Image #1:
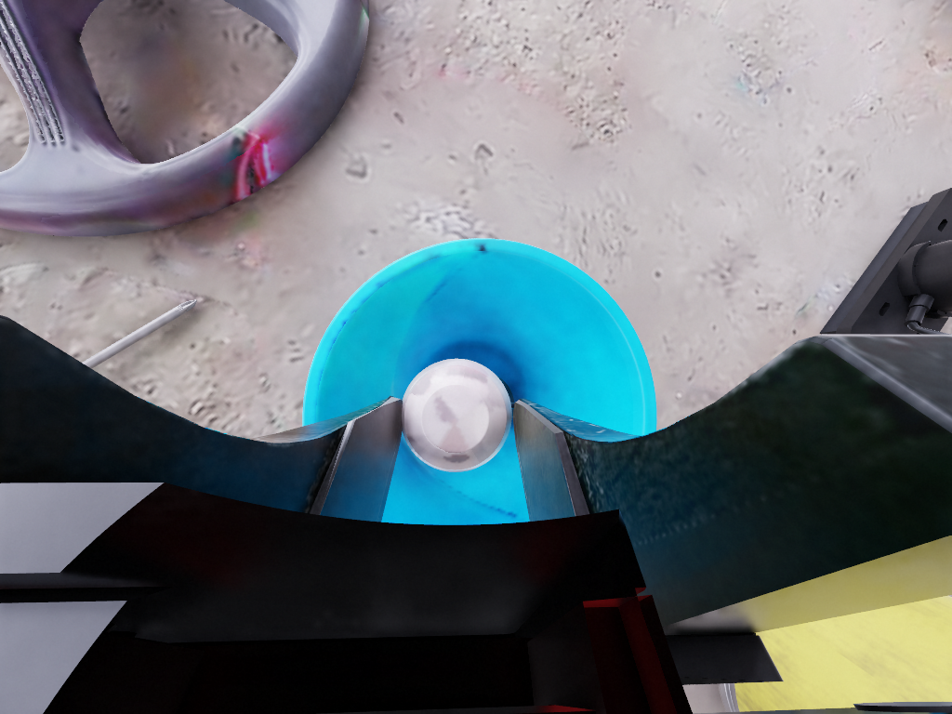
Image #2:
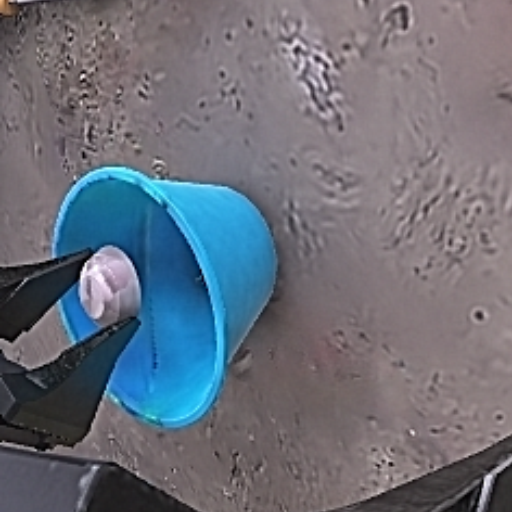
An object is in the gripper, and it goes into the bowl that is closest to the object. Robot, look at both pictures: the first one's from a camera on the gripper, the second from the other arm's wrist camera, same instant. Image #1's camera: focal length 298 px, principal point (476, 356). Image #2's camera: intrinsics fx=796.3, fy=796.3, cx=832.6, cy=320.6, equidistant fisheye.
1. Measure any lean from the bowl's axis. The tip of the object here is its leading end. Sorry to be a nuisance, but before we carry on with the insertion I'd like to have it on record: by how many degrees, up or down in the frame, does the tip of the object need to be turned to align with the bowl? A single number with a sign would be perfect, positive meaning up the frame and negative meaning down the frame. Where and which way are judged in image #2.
+4.5°

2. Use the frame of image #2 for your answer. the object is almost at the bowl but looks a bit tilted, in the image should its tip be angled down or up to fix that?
its tip should be angled up.

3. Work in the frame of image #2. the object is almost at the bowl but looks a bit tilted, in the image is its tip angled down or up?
its tip is angled down.

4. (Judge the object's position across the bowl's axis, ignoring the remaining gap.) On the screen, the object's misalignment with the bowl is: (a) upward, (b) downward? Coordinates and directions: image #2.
(a) upward

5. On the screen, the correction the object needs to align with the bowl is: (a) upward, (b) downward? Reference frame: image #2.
(b) downward

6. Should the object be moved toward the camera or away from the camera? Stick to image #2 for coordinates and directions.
toward the camera

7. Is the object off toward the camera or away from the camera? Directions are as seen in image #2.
away from the camera

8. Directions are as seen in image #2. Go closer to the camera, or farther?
Closer.
